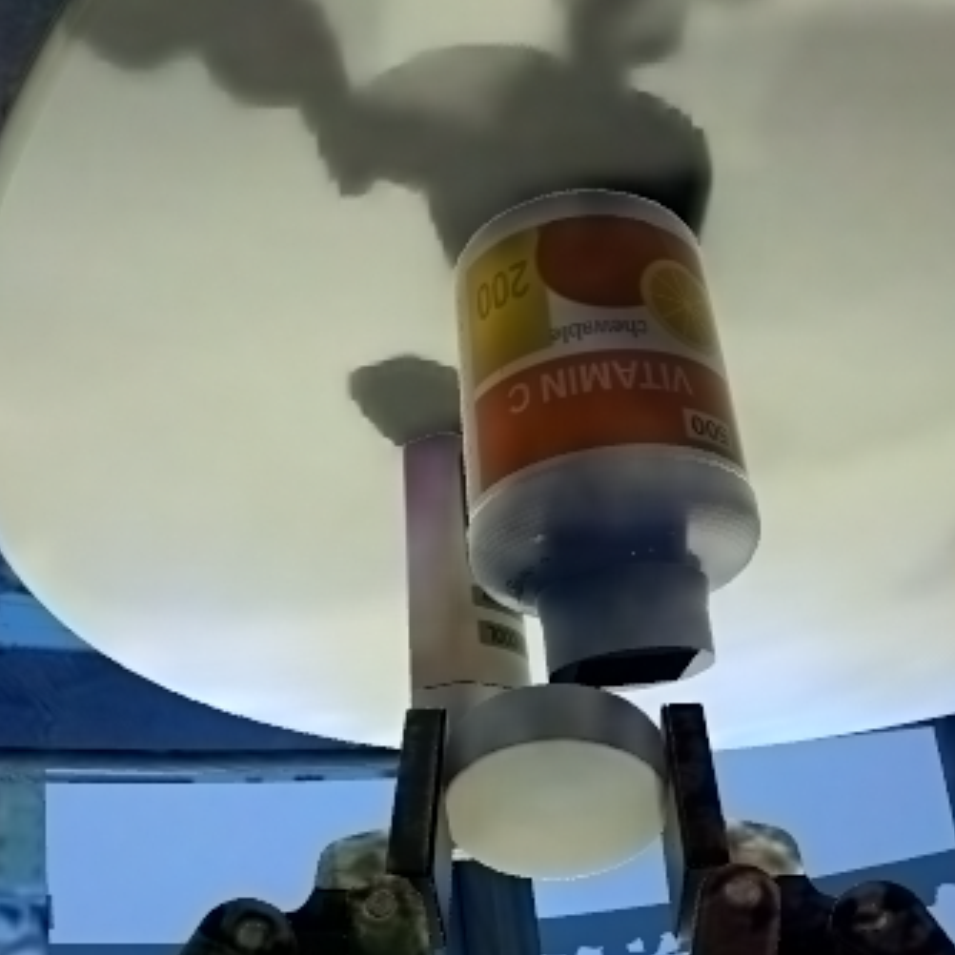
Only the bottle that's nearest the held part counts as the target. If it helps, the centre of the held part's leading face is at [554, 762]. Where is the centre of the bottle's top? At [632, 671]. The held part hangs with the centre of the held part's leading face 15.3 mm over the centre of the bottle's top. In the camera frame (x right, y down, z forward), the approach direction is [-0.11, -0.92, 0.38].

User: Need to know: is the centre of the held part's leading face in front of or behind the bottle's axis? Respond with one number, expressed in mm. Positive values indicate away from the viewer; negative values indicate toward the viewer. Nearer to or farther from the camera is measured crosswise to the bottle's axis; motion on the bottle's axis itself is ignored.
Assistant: -1.1
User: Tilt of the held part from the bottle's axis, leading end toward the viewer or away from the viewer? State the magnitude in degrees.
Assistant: 32° away
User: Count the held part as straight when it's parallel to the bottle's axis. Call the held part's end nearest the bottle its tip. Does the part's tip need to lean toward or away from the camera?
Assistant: It needs to lean toward the camera.
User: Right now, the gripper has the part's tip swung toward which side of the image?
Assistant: Right
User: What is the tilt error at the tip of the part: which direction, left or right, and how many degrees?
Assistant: Right, 2°
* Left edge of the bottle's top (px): [546, 681]
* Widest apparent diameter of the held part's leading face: 221 px
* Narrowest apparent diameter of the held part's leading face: 146 px
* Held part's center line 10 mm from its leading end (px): [556, 805]
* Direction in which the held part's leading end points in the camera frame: [-0.04, -0.57, 0.82]
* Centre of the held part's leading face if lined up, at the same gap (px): [642, 753]
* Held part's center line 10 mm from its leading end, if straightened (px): [560, 817]
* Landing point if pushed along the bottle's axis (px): [545, 680]
